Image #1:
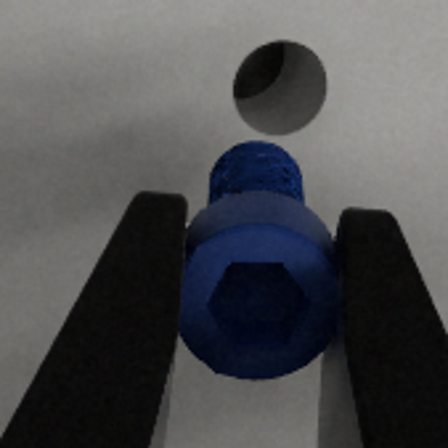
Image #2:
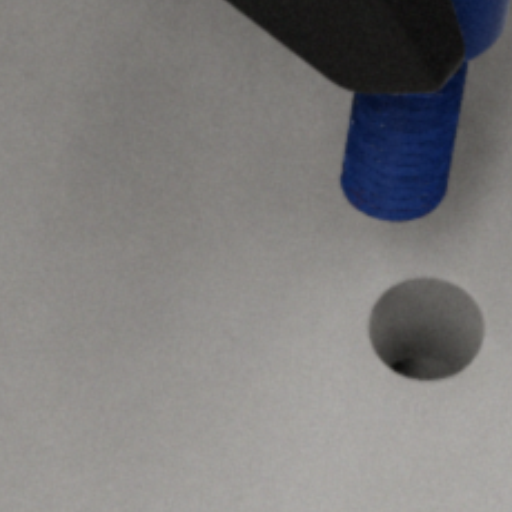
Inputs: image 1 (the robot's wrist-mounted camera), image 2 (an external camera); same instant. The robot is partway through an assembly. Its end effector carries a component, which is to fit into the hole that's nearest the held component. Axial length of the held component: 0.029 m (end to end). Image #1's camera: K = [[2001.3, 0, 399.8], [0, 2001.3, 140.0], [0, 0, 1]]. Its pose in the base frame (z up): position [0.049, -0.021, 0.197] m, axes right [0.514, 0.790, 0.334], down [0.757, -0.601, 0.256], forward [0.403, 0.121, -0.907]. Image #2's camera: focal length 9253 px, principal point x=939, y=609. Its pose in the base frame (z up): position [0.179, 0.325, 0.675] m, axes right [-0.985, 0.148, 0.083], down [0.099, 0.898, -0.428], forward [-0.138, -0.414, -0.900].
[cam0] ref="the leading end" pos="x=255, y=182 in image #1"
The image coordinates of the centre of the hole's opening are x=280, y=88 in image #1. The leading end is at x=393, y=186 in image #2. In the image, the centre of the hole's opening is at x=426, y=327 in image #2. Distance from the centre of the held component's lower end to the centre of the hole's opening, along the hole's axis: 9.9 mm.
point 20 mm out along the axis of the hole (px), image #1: x=346, y=143
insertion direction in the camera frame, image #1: [-0.33, -0.26, 0.91]
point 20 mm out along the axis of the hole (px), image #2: x=435, y=210
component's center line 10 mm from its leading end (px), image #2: x=407, y=100
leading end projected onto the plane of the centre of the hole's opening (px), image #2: x=389, y=245
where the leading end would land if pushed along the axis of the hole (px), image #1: x=227, y=153
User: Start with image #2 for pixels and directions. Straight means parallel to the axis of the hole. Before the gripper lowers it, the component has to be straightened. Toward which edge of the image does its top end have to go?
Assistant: Left
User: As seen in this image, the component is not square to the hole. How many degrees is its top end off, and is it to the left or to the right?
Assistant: 4 degrees, to the right
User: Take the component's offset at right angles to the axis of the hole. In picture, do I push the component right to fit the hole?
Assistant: Yes
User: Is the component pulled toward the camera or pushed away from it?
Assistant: pushed
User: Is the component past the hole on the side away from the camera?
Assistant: Yes
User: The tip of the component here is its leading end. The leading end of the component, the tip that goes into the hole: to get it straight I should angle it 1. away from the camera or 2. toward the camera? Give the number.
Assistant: 1
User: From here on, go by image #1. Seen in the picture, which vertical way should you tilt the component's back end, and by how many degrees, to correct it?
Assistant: Up, 2°
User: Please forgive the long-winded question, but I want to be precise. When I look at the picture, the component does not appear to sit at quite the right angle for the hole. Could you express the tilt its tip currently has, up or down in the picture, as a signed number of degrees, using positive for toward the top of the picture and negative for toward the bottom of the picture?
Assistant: +2°
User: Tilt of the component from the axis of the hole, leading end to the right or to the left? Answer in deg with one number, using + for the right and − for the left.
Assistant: 15
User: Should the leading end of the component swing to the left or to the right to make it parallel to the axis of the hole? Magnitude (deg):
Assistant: left, 15 degrees
